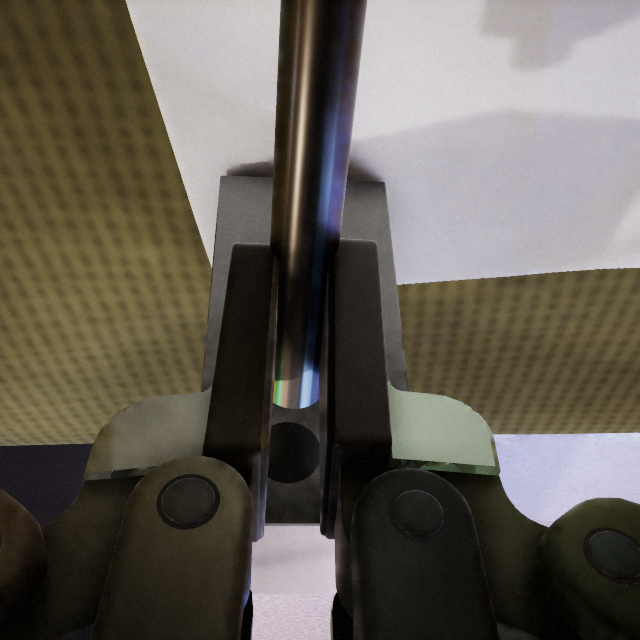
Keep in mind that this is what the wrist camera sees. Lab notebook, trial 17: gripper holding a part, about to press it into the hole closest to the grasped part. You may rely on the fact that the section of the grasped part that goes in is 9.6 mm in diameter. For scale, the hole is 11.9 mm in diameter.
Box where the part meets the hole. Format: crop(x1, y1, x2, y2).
crop(100, 200, 370, 470)
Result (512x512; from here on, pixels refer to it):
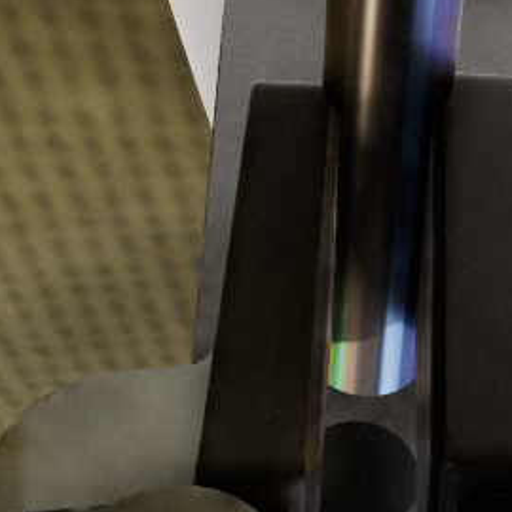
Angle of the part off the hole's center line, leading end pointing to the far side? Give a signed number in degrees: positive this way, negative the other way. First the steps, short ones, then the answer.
If it were straight, the part would be seen about 31° from end-on
It's seen about 46° from end-on
Its rear end leans 46 - 31 = 15° to the far side, so its leading end points to the near side
Answer: -15
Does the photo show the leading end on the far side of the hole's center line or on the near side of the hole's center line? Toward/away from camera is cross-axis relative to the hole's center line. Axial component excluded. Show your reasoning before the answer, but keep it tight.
Leading end at x=365, y=362, hole at x=355, y=477
Gap along the axis ≈ 15.3 mm
Pushed straight in, it lands at x=359, y=443
Its miss has a component of 33.8 px to the far side
Scale that way ≈ 9.54 px/mm
Offset = 33.8 / 9.54 = 3.5 mm
Answer: far side
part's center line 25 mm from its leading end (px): x=384, y=123
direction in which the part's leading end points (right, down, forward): [-0.08, 0.78, 0.62]
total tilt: 15°
